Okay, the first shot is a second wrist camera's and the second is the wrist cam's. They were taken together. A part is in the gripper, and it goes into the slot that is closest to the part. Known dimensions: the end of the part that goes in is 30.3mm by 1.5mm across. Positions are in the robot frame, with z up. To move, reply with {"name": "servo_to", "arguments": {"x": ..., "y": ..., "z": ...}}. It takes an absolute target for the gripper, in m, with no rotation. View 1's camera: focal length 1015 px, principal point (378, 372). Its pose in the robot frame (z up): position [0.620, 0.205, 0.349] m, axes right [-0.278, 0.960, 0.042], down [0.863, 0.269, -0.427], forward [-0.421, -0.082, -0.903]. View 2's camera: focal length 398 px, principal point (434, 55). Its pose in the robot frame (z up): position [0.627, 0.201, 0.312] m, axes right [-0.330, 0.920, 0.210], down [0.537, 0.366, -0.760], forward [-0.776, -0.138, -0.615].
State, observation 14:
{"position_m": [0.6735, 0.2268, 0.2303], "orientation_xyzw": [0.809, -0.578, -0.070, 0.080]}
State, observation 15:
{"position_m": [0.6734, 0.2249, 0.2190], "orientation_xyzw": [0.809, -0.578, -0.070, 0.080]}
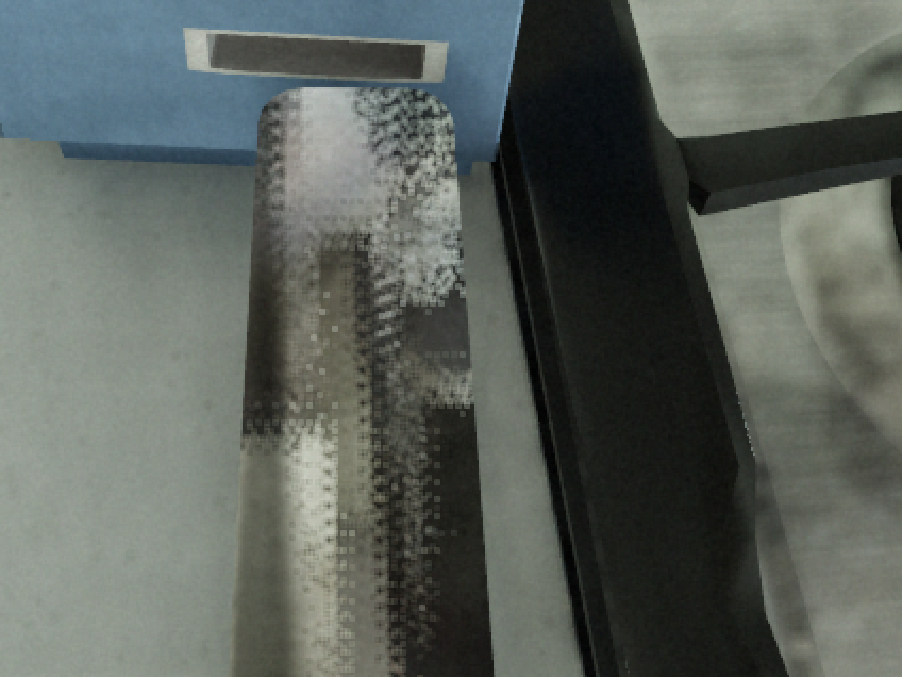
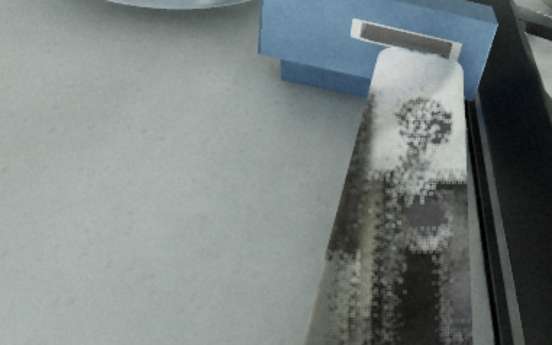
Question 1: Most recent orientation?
[0.809, -0.578, -0.070, 0.080]
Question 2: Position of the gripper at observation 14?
[0.6735, 0.2268, 0.2303]
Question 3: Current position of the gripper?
[0.6734, 0.2249, 0.2190]
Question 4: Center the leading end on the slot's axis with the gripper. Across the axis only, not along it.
{"name": "servo_to", "arguments": {"x": 0.6753, "y": 0.2185, "z": 0.2184}}
